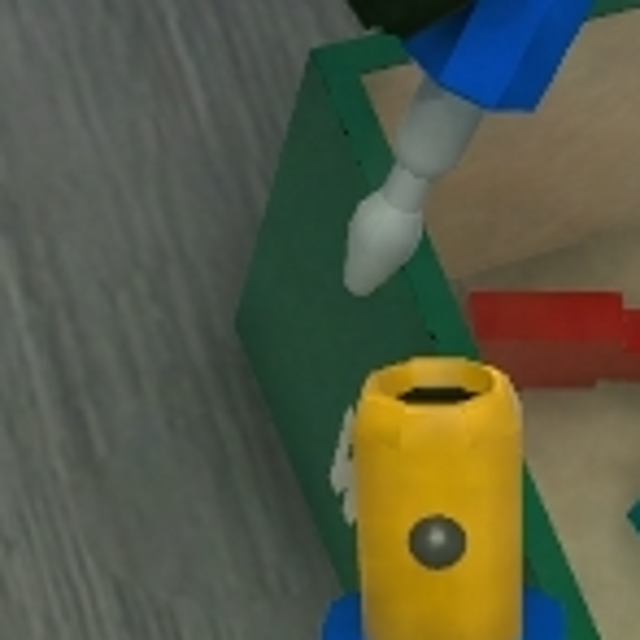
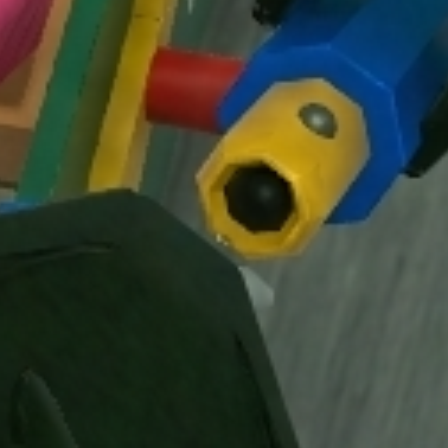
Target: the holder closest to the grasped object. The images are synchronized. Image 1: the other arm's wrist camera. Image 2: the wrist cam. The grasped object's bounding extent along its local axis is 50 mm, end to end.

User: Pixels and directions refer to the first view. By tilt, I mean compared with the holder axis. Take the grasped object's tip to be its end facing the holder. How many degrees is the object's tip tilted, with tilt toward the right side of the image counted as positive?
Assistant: -28°
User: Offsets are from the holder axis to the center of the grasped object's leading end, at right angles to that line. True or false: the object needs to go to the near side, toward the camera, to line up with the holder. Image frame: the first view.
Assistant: True
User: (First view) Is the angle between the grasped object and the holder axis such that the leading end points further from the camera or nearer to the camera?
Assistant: further
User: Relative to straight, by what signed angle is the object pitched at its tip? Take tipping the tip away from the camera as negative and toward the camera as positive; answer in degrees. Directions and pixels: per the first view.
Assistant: -14°
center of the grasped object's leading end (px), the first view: (354, 290)
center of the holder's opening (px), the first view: (437, 383)
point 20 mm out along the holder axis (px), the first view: (421, 72)
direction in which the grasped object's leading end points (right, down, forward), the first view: [-0.45, 0.67, 0.59]
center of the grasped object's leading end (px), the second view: (266, 298)
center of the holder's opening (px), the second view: (253, 203)
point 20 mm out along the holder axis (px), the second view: (180, 303)
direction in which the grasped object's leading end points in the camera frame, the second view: [0.57, 0.23, 0.79]
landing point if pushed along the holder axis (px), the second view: (283, 271)
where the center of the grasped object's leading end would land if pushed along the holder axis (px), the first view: (360, 368)
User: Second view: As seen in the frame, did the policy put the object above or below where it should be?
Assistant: Below
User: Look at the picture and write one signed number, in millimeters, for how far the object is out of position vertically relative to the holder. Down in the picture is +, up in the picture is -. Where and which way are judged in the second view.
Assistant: +5.7 mm
